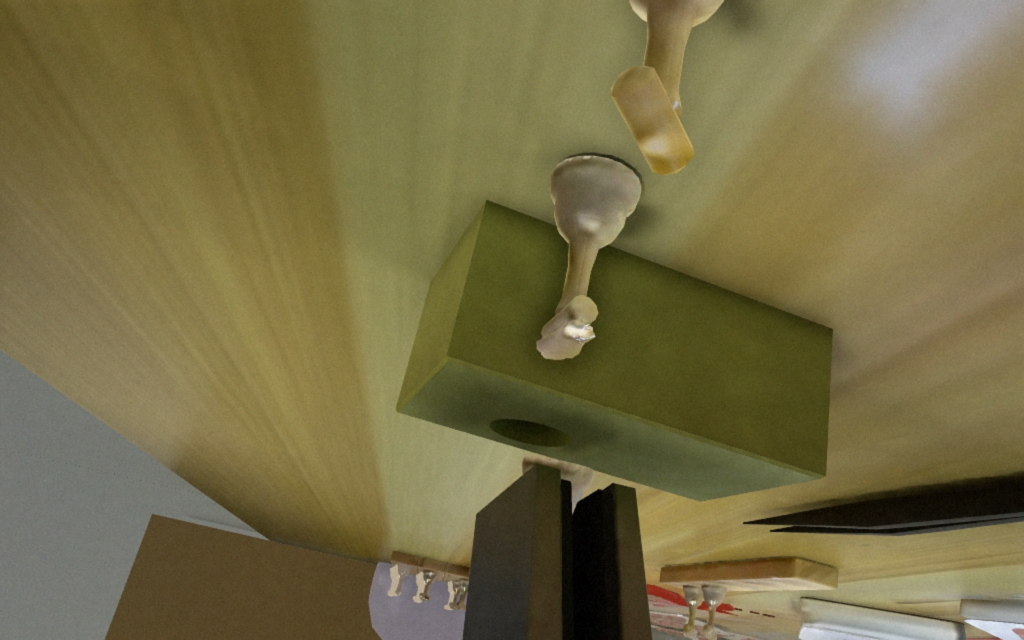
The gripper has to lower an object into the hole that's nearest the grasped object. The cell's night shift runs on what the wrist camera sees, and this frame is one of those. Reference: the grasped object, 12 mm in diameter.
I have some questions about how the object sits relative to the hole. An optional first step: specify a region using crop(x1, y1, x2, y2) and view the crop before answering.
crop(420, 320, 650, 550)
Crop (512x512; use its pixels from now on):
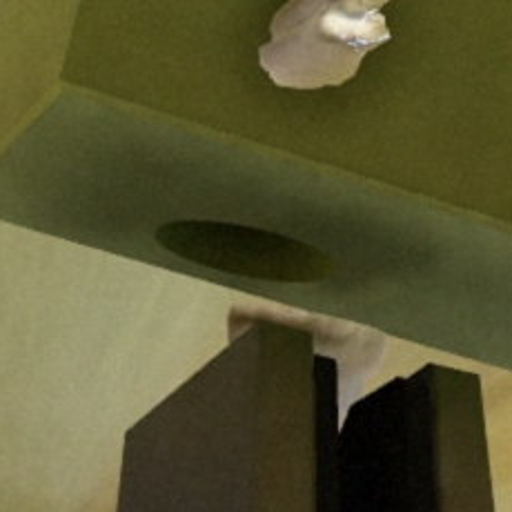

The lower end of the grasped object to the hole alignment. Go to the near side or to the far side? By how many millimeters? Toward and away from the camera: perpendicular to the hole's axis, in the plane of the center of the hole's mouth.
2.6 mm to the near side

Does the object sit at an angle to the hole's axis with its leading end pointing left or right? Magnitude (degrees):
0.9° left

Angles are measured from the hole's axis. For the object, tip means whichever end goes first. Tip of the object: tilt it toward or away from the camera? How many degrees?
Away, 7.0°

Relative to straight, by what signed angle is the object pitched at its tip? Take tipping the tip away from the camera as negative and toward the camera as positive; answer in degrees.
+7.0°

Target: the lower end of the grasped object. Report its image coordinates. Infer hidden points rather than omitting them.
(308, 321)

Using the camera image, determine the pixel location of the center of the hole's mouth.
(245, 252)

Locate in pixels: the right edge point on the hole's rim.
(339, 271)

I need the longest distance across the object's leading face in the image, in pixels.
163

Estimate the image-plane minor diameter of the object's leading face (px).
18

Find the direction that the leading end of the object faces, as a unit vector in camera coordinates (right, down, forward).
[0.19, -0.94, 0.28]

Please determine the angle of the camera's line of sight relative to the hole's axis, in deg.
74.9

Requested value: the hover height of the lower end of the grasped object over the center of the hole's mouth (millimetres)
3.5

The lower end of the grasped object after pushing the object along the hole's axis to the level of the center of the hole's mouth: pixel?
(316, 276)
